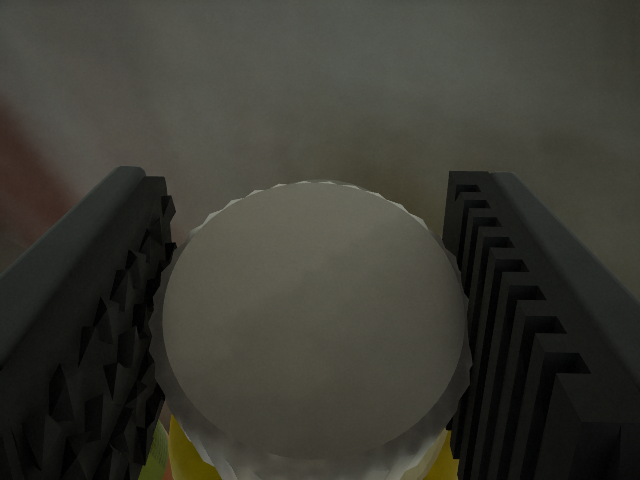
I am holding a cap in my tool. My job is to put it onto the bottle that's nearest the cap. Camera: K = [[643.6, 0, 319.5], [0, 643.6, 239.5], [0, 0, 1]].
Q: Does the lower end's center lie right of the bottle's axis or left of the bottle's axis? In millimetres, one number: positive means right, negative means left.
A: -2
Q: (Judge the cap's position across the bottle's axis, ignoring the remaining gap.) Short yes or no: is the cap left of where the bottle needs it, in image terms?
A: Yes
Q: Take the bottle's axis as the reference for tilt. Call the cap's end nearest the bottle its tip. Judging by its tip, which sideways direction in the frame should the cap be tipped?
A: Right
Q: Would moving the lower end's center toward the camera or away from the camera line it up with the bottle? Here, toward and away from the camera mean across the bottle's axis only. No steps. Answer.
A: away
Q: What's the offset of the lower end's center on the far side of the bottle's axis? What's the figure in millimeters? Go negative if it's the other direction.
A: -15
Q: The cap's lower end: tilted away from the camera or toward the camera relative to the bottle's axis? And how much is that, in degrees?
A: away, 3 degrees
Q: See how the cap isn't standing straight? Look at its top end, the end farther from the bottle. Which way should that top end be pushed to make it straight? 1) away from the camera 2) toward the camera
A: 1
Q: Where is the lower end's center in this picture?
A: (312, 363)
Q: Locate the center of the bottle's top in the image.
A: (316, 256)
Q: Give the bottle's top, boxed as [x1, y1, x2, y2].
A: [218, 179, 416, 347]
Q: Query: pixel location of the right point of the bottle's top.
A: (416, 246)
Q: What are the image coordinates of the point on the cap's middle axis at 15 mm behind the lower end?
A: (314, 306)
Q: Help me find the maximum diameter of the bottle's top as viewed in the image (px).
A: 199 px
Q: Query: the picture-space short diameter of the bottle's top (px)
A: 167 px
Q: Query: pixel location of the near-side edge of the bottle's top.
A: (326, 348)
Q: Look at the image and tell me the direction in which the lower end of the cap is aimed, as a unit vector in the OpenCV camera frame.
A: [-0.02, 0.51, 0.86]
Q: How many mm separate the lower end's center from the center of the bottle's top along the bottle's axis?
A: 2 mm
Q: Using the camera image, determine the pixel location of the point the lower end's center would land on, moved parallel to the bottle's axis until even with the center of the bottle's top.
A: (313, 372)
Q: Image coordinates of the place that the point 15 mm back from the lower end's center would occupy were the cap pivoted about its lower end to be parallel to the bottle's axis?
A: (304, 297)
